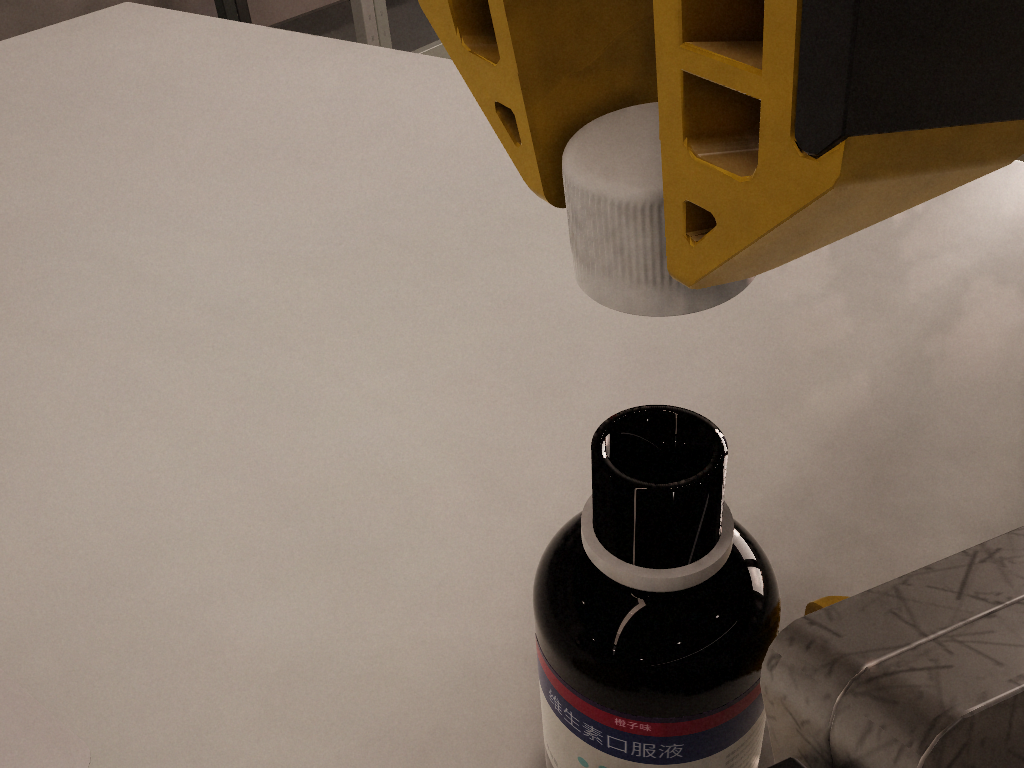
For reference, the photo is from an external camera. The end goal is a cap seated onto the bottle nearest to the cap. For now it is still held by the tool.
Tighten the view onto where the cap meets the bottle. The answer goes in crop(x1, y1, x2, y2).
crop(444, 0, 1024, 580)
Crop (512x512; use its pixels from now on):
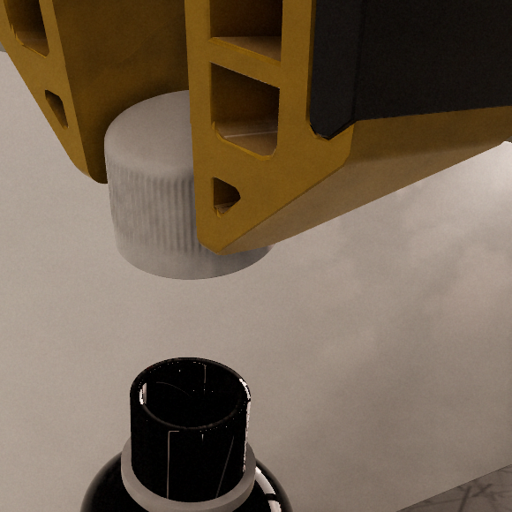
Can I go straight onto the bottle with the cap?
No. Tilt the cap's top 4° right and 4° farther from the camera, pivoting on its lower end. Then guide it straight on.
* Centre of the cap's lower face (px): [195, 231]
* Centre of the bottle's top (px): [189, 393]
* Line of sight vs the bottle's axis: 50°
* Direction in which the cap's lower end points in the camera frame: [0.14, 0.76, 0.64]
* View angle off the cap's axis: 56°
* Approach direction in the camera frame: [0.07, 0.80, 0.60]
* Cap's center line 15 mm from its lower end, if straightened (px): [198, 147]
